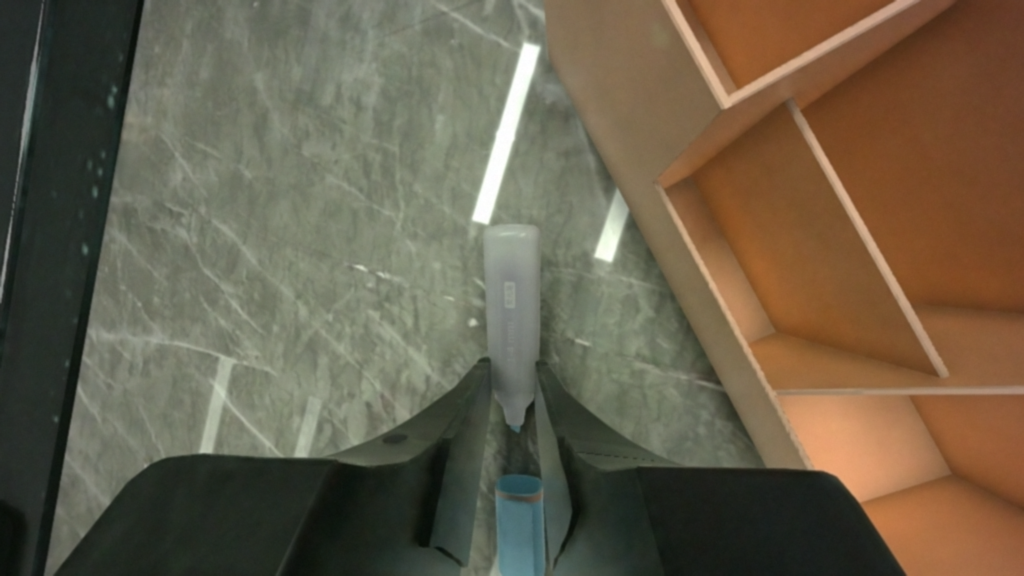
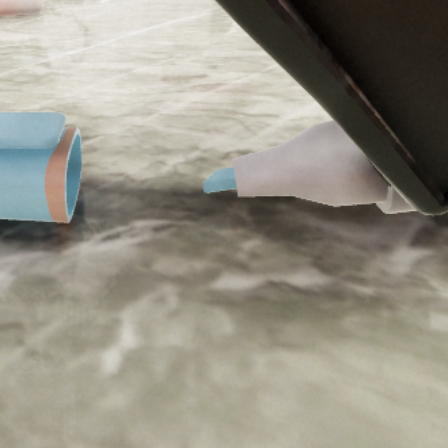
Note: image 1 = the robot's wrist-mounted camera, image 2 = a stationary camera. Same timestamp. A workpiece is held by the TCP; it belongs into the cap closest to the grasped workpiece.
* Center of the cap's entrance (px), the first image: (519, 484)
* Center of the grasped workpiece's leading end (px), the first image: (516, 431)
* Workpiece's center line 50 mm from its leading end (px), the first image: (515, 341)
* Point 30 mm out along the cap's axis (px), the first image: (516, 425)
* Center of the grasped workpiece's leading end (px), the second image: (203, 184)
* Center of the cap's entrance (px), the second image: (74, 173)
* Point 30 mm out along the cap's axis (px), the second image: (227, 177)
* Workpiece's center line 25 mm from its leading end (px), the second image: (350, 162)
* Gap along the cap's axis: 26 mm
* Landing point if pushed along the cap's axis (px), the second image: (75, 181)
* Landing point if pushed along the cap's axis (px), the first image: (518, 481)
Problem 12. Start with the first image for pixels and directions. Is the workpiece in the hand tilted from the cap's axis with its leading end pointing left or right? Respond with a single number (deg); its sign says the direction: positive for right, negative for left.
-1
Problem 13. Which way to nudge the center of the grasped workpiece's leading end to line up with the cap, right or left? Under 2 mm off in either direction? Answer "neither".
neither
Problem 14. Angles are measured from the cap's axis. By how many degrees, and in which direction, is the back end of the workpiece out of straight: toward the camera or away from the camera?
16°, toward the camera
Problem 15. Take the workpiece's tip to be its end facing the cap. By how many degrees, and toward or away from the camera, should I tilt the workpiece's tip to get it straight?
16 degrees, toward the camera.
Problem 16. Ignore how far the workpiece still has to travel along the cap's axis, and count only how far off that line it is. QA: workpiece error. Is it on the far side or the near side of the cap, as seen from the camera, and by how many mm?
Far side, 2 mm
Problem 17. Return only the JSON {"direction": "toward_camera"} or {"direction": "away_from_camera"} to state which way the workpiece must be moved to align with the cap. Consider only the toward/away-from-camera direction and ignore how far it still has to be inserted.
{"direction": "toward_camera"}
